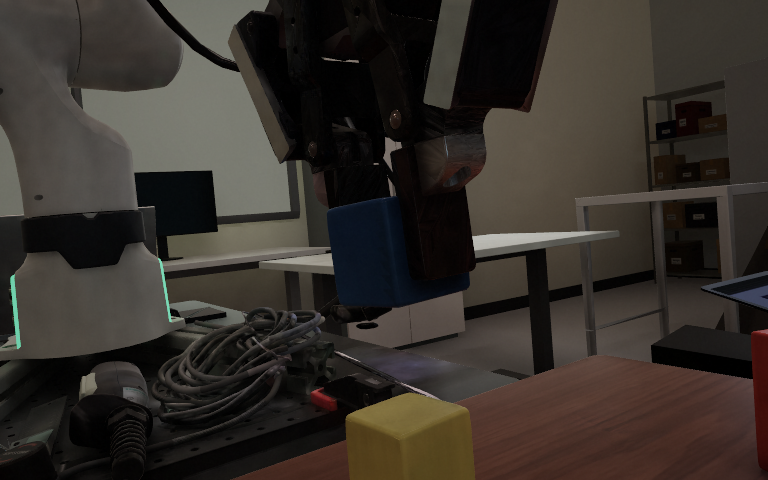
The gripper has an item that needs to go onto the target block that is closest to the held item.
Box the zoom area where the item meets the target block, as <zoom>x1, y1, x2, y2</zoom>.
<zoom>280, 90, 670, 480</zoom>
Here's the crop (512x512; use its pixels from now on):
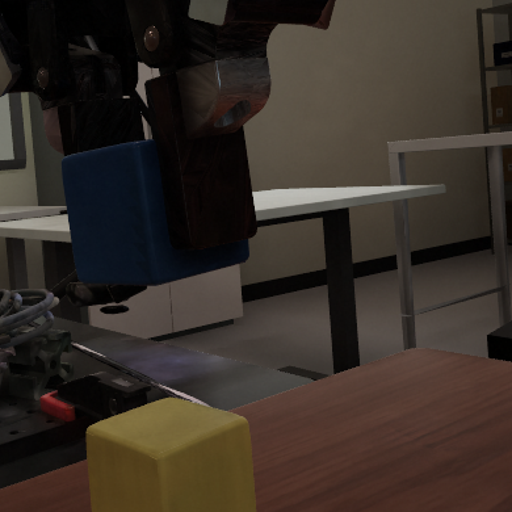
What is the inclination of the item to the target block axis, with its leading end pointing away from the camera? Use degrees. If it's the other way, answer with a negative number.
-1
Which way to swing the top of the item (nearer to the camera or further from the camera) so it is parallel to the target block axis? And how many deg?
1° nearer
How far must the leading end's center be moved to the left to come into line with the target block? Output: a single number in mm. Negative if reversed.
2.4
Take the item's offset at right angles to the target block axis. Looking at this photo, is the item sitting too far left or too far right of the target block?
It's sitting too far right.
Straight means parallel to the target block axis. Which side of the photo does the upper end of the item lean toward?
The left.
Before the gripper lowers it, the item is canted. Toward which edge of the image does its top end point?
Left
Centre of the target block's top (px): (165, 420)
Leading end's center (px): (163, 273)
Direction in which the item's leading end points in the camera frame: [0.15, 0.99, 0.02]
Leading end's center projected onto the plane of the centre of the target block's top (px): (175, 422)
